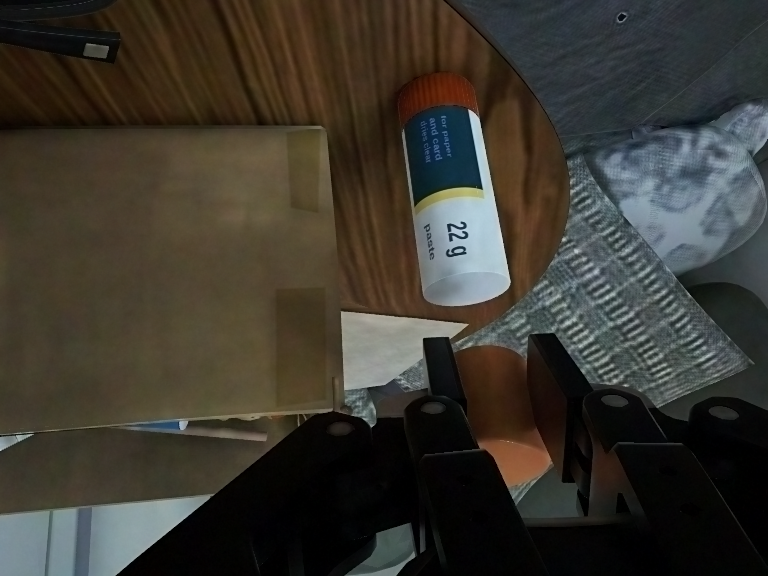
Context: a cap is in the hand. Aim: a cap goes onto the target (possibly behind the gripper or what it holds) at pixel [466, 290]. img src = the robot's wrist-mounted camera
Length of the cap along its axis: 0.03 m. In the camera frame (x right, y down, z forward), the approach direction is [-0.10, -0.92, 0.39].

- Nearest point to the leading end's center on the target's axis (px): (480, 374)
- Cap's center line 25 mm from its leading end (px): (493, 451)
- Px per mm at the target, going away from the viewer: 1.2
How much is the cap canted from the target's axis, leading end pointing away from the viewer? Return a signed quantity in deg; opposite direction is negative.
+23
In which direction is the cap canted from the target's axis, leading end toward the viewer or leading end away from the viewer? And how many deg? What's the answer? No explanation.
Away, 23°
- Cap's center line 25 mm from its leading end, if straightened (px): (494, 463)
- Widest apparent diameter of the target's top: 88 px
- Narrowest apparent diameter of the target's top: 32 px
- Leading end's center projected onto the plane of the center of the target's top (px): (466, 290)
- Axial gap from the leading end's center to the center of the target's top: 26.7 mm
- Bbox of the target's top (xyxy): [423, 271, 510, 306]
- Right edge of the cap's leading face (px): (528, 368)
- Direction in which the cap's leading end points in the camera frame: [-0.03, -0.71, 0.71]
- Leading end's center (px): (480, 375)
